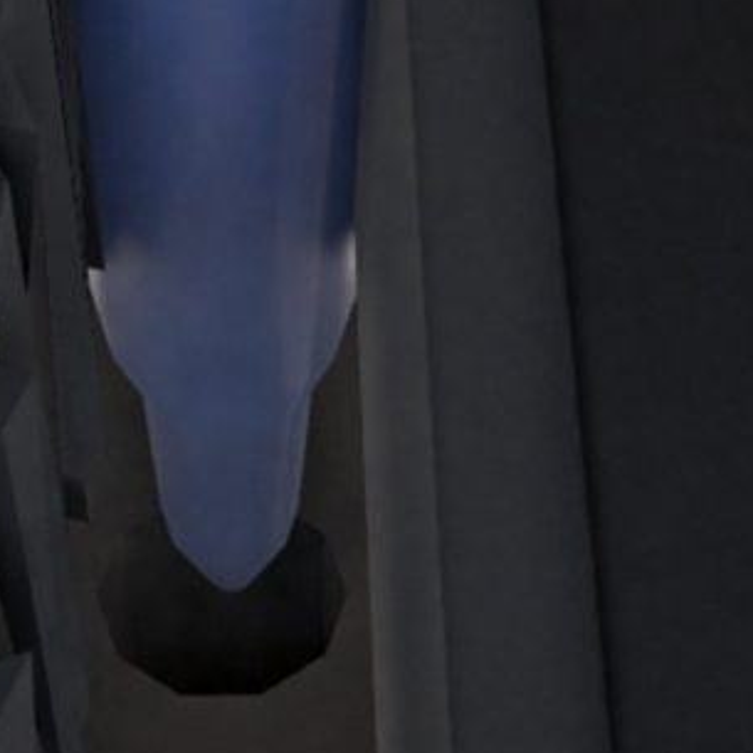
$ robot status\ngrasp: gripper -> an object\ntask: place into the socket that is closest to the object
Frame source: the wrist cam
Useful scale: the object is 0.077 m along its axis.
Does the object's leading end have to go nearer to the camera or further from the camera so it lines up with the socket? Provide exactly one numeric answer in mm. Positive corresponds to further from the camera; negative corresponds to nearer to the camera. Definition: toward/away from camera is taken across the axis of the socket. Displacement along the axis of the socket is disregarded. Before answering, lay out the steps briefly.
Leading end at (231, 571), socket at (221, 592)
Gap along the axis ≈ 1.9 mm
Pushed straight in, it lands at (232, 596)
Its miss has a component of 3.8 px nearer to the camera
Scale that way ≈ 17.75 px/mm
Offset = 3.8 / 17.75 = 0.2 mm
=> 0.2
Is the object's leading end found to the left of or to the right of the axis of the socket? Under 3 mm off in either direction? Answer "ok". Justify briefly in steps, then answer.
Leading end at (231, 571), socket at (221, 592)
Gap along the axis ≈ 1.9 mm
Pushed straight in, it lands at (232, 596)
Its miss has a component of 10.1 px to the right
Scale that way ≈ 21.3 px/mm
Offset = 10.1 / 21.3 = 0.5 mm
=> ok
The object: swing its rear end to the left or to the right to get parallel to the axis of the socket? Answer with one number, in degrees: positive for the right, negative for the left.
0
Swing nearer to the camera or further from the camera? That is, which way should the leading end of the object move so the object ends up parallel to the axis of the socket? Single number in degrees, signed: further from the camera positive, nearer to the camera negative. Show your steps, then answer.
If it were straight, the object would be seen about 35° from end-on
It's seen about 23° from end-on
Its rear end leans 35 - 23 = 12° nearer to the camera, so its leading end points further from the camera
=> -12
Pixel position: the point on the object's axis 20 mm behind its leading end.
(226, 377)
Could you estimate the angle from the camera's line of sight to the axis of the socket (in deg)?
35°
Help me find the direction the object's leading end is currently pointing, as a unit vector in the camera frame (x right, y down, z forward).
[0.03, 0.52, 0.86]
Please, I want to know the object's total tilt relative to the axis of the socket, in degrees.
13°
